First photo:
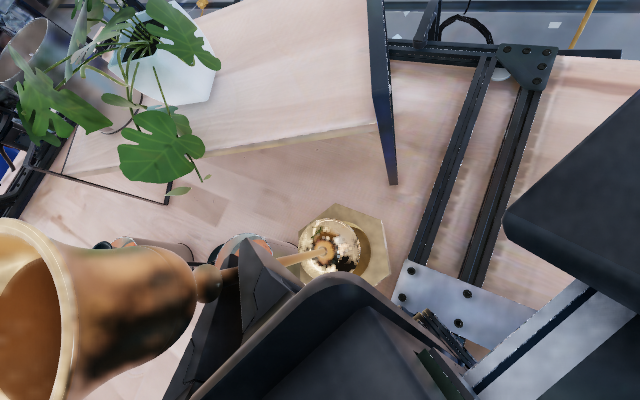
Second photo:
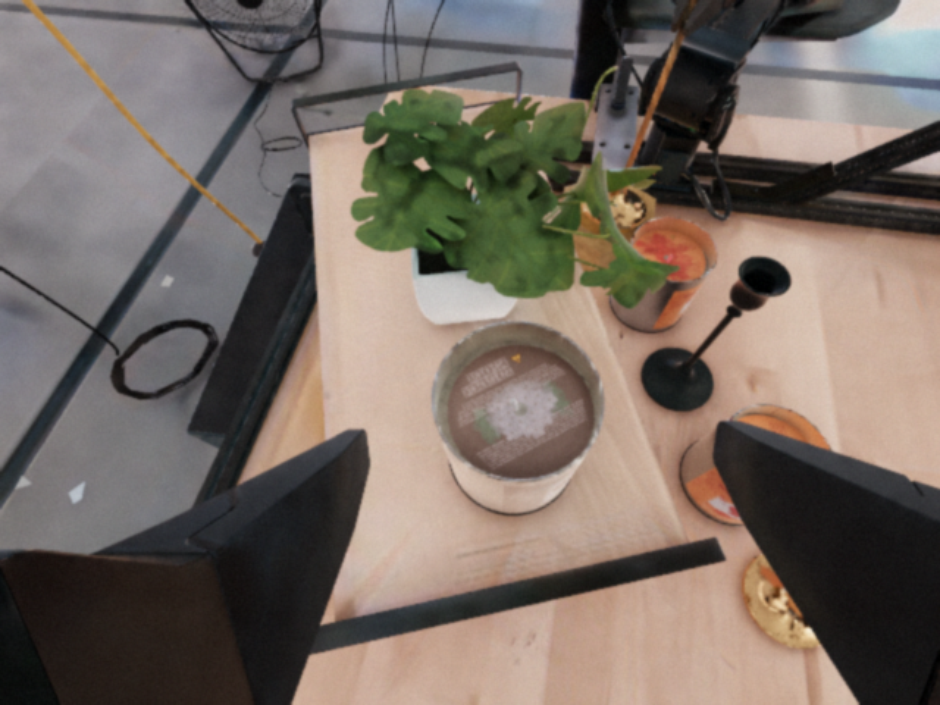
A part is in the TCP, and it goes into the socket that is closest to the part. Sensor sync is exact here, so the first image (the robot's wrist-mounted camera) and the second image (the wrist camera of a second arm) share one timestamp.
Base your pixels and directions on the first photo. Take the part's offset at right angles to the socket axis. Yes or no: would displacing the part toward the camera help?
Yes
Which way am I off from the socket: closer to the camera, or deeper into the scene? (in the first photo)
Deeper into the scene.
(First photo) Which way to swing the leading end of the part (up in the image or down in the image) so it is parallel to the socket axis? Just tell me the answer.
Down
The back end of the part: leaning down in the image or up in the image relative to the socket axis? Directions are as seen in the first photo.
Down
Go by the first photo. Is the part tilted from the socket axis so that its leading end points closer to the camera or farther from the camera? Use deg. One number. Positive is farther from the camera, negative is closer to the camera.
8
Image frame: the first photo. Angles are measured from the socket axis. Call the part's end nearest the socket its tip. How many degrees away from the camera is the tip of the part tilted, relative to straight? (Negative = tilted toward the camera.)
8°
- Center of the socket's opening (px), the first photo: [339, 251]
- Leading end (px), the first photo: [328, 249]
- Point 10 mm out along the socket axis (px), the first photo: [337, 250]
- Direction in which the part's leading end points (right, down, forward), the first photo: [0.22, 0.15, 0.96]
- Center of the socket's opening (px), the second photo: [607, 211]
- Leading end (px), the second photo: [612, 207]
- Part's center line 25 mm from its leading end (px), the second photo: [620, 186]
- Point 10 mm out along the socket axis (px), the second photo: [609, 204]
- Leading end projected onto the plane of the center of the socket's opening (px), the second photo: [609, 217]
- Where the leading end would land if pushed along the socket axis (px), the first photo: [332, 250]
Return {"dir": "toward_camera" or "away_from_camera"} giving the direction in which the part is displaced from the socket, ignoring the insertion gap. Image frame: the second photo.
{"dir": "toward_camera"}
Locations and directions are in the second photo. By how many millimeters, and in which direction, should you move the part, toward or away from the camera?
8 mm away from the camera
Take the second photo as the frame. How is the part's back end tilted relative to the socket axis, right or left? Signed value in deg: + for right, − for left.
4
